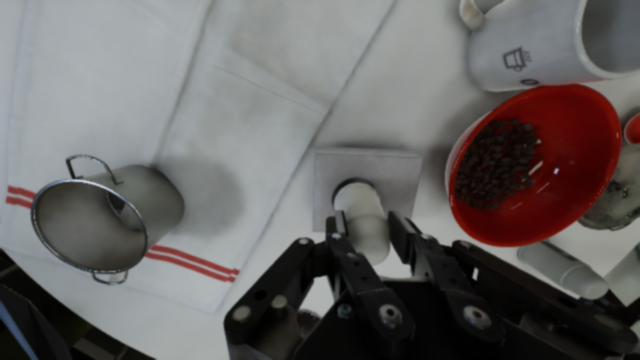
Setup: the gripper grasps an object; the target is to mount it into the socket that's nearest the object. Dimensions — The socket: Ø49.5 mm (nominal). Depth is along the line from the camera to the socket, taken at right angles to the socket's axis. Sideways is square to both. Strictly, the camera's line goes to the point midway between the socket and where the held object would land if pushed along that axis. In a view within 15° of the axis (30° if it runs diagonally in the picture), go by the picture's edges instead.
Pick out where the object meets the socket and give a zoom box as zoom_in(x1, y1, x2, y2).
zoom_in(290, 130, 420, 260)
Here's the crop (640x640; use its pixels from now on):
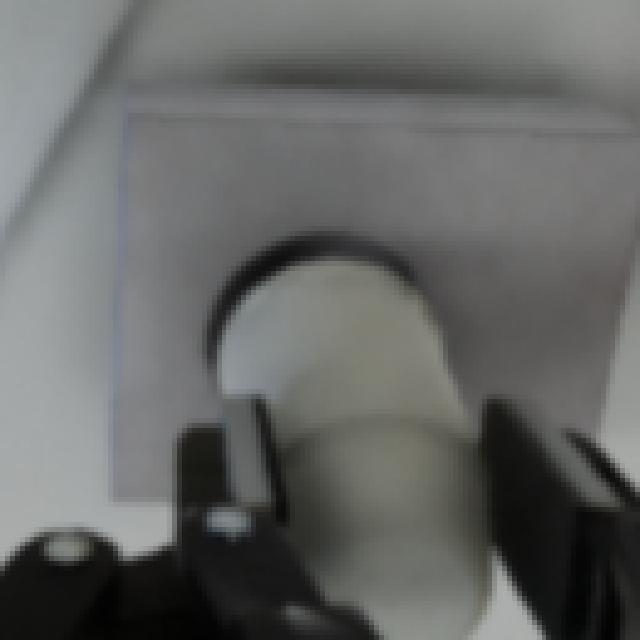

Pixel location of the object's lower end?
(328, 361)

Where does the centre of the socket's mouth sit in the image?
(321, 344)

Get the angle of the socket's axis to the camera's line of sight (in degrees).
26.4 degrees

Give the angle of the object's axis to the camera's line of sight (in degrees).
29.1 degrees

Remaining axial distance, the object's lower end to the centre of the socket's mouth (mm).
9.4 mm

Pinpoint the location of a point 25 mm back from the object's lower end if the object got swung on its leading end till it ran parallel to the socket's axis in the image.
(357, 420)

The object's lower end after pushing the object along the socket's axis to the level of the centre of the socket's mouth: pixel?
(319, 342)

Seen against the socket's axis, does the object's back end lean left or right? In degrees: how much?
left, 4.1 degrees

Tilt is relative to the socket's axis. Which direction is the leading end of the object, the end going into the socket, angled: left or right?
right

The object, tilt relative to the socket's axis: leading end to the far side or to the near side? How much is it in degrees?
near side, 1.4 degrees
